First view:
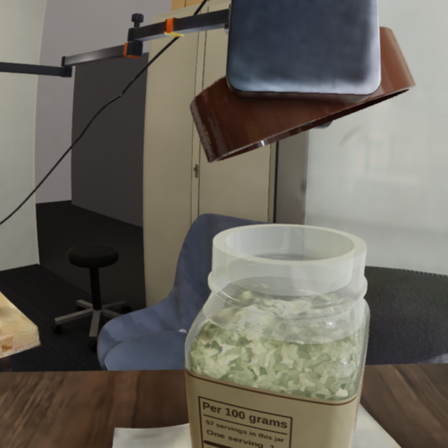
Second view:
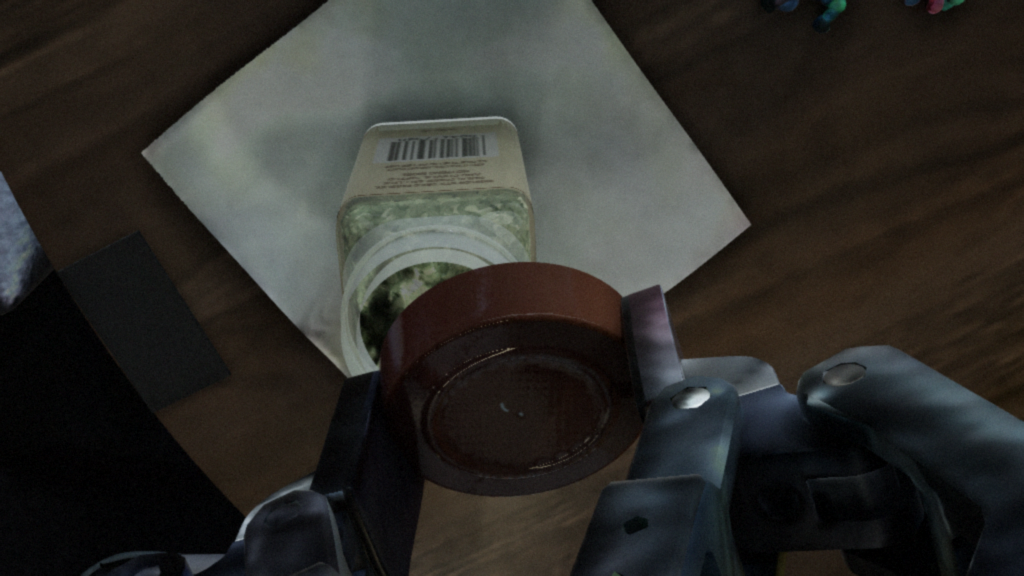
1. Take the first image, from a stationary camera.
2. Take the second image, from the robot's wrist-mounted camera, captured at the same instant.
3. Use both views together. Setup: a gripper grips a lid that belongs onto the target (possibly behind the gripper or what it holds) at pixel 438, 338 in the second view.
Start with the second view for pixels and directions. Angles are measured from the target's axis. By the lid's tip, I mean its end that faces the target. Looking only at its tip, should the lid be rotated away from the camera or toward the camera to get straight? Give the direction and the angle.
Away from the camera, 23°

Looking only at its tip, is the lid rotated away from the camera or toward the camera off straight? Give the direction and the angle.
Toward the camera, 23°

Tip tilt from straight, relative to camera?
23° toward the camera.

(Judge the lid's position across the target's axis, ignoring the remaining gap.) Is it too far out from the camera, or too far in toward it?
Too far in toward the camera, 7.5 mm.

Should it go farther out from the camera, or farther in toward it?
Farther out from the camera, 7.5 mm.

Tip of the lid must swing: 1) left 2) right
2

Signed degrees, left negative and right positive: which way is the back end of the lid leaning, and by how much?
+5°

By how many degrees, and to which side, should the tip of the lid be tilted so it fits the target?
5° to the right

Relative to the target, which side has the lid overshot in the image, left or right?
Right
